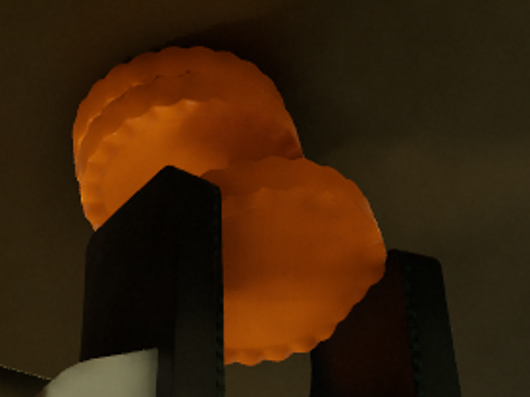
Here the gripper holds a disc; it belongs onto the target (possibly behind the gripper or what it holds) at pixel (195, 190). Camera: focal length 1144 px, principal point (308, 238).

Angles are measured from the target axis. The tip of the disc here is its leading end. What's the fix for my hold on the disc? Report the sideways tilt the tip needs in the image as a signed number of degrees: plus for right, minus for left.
2°
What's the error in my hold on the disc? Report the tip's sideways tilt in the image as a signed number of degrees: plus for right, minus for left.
-2°
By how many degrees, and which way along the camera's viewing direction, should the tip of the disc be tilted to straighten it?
2° toward the camera
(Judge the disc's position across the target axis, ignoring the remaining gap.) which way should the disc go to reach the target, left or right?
left
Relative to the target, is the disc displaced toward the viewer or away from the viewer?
Toward the viewer
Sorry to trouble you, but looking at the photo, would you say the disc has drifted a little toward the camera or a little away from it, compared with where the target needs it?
toward
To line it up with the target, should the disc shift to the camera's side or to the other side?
the other side
